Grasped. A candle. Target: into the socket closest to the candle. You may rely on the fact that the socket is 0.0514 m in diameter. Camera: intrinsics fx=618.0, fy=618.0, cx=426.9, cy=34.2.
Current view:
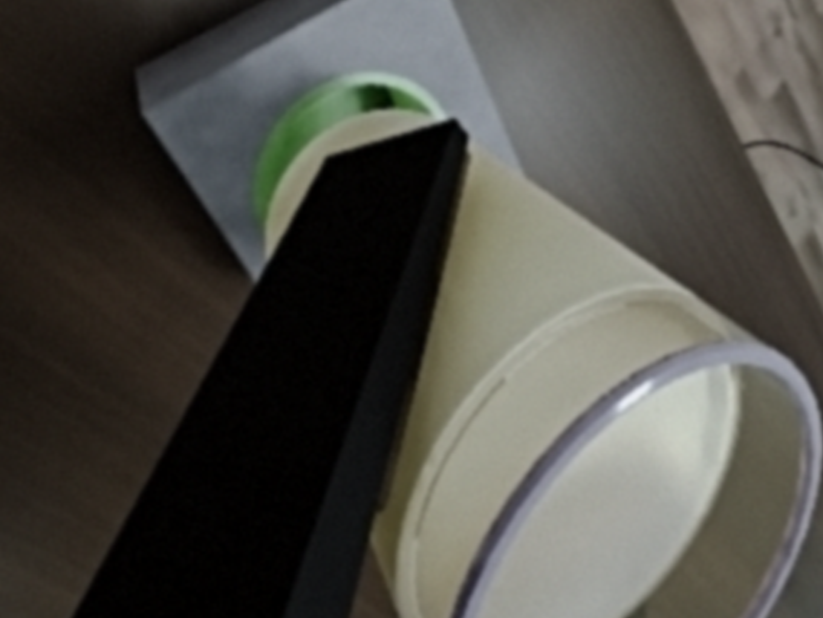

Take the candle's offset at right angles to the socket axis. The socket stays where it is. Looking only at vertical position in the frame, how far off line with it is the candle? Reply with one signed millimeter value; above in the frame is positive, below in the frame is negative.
+4 mm
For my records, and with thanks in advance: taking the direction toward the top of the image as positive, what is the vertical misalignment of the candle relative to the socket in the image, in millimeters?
+4 mm
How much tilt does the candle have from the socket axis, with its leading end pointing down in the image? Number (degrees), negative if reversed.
-1
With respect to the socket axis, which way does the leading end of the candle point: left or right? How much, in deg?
Right, 1°
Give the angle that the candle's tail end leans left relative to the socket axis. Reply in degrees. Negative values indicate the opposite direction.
1
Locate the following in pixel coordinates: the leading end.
[376, 213]
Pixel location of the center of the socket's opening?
[362, 176]
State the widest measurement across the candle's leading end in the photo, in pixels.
229 px
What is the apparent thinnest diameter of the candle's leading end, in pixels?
186 px
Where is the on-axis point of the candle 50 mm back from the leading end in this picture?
[494, 361]
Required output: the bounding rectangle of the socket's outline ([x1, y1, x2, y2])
[267, 84, 445, 264]
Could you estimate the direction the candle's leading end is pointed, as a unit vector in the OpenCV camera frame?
[-0.43, -0.19, 0.89]
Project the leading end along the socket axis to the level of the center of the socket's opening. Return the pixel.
[334, 165]
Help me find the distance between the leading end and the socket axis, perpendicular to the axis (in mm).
9 mm
